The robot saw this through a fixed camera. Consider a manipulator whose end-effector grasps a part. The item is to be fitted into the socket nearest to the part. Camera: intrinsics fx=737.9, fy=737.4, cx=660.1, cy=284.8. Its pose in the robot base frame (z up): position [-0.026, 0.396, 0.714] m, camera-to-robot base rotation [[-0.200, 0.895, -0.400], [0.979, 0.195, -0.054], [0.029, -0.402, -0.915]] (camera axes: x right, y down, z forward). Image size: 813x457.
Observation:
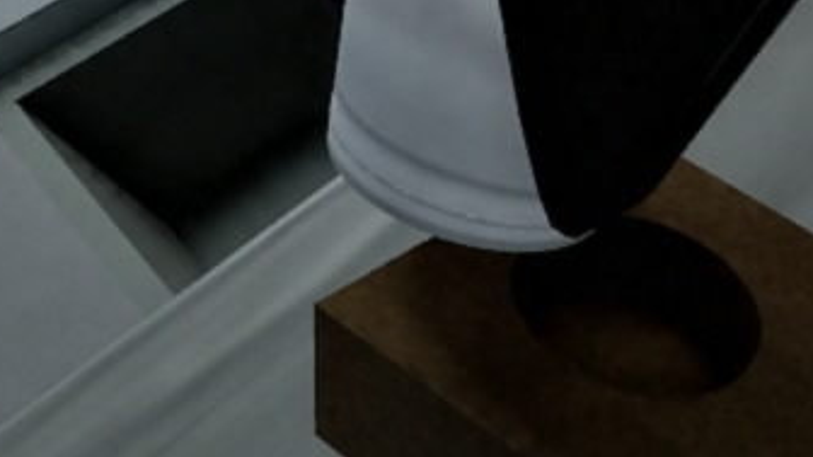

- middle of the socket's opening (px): (640,294)
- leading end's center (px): (475,167)
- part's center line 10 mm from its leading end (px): (496,91)
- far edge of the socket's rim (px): (650,220)
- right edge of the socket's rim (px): (761,327)
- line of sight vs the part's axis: 61°
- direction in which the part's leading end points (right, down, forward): [-0.37, 0.75, 0.54]
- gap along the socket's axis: 15 mm
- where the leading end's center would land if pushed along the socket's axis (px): (460,261)
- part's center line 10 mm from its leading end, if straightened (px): (487,92)
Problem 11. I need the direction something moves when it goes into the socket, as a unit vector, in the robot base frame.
[0.45, -0.18, -0.88]
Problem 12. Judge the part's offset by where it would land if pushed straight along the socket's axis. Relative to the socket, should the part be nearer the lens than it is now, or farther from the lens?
Farther
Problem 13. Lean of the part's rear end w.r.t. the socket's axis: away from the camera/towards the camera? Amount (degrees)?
6° away
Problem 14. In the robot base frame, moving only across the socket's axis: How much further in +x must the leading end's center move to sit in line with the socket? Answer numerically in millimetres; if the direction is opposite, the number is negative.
-3
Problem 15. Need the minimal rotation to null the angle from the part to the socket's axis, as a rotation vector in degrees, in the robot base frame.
[4, 6, 1]
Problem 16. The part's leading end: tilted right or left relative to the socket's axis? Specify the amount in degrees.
5° left
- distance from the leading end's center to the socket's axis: 25 mm
